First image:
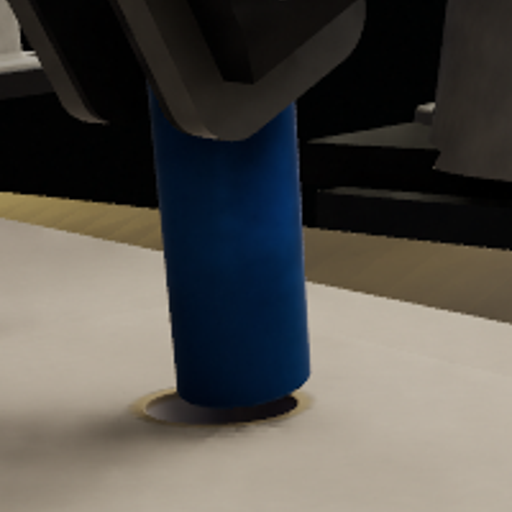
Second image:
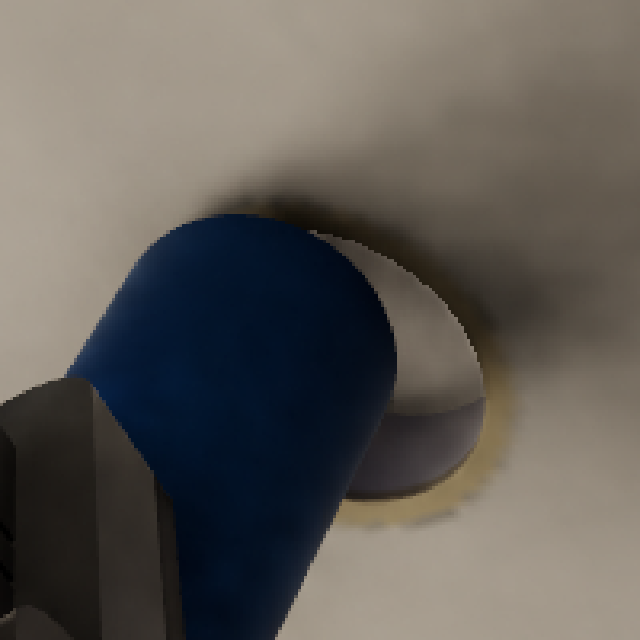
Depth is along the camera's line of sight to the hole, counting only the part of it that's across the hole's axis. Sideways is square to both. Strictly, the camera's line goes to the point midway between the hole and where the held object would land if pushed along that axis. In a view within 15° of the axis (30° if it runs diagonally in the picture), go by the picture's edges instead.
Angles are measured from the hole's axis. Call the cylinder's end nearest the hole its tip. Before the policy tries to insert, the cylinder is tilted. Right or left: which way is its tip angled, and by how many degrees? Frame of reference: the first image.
Right, 4 degrees

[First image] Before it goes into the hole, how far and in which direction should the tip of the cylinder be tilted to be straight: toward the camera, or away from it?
6° toward the camera

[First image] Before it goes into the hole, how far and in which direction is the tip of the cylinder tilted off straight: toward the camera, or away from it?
6° away from the camera

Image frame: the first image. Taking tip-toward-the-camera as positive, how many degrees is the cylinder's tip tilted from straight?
-6 degrees

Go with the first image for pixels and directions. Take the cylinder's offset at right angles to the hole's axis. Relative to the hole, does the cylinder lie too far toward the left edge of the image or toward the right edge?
It lies too far toward the right edge.

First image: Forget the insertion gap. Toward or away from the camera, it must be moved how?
Away from the camera

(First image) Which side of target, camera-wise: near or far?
Near.
